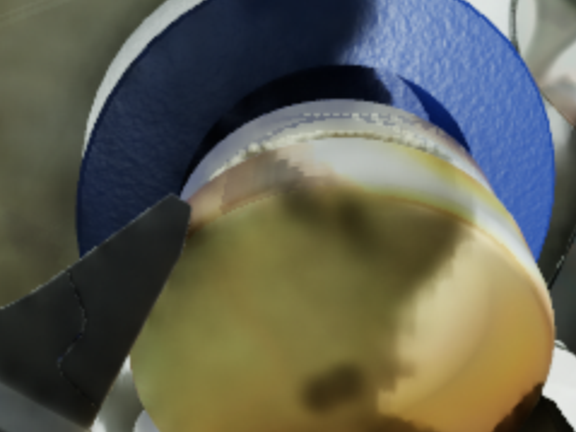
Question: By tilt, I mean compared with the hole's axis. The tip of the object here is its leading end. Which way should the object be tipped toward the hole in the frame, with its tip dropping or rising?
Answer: dropping

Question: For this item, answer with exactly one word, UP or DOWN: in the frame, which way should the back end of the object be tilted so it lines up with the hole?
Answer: UP

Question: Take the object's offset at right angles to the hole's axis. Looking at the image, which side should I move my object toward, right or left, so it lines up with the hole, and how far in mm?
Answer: Right, 4.3 mm

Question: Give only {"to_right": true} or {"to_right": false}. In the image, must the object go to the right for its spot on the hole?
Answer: {"to_right": true}

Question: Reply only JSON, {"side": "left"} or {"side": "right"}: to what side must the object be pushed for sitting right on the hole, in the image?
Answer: {"side": "right"}

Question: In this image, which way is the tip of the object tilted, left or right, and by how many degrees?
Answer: Right, 13 degrees

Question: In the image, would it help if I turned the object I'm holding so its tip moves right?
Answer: No

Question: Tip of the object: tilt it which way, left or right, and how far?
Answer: 13° to the left
